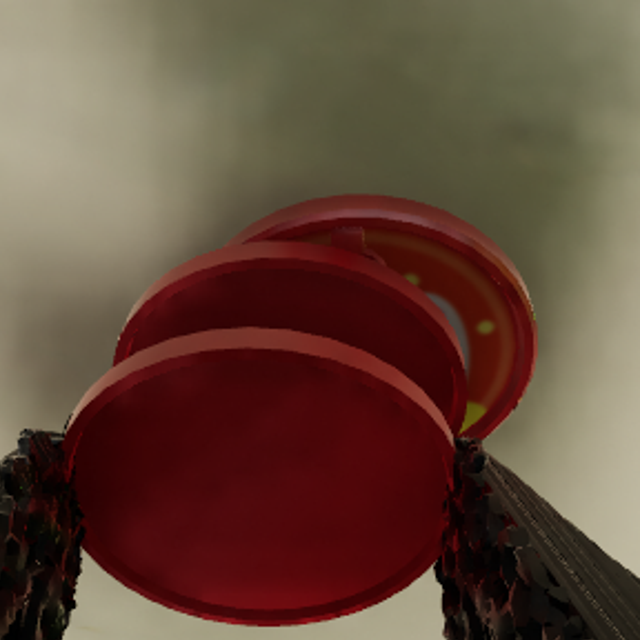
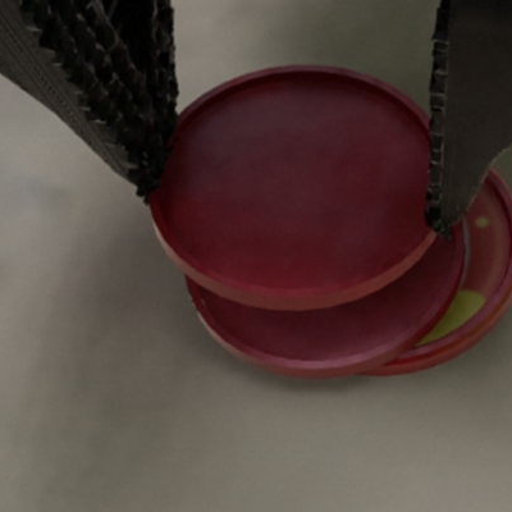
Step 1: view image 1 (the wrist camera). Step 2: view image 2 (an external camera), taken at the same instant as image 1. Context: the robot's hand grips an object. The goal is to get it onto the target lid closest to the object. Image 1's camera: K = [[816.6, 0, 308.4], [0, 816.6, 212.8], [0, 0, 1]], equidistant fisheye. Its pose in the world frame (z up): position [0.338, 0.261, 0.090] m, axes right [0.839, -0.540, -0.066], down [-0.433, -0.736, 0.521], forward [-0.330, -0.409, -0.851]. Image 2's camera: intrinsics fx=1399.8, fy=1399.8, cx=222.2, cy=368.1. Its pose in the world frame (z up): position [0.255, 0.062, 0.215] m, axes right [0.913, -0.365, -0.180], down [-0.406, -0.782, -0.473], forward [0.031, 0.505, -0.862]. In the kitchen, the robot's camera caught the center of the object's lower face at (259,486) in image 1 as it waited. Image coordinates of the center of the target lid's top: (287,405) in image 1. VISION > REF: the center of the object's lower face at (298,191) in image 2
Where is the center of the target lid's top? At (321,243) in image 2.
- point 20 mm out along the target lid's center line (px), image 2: (306,176)
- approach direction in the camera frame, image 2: [0.18, 0.47, 0.86]
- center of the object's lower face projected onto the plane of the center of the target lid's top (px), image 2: (309,241)
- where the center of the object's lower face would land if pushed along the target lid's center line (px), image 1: (271,402)

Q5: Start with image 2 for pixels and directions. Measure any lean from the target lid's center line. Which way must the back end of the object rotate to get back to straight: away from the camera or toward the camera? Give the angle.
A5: Toward the camera, 3°

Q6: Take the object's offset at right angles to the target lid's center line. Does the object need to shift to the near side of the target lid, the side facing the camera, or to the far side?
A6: near

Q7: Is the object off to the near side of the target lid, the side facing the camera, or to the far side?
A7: far

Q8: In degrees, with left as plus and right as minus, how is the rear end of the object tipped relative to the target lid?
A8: -6°

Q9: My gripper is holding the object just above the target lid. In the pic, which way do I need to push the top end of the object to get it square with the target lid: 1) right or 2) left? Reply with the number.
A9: 2

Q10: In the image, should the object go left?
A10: No

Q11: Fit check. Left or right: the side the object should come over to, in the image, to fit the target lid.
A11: Right

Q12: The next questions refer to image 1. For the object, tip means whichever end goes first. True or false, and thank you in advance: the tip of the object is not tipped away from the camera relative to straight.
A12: False
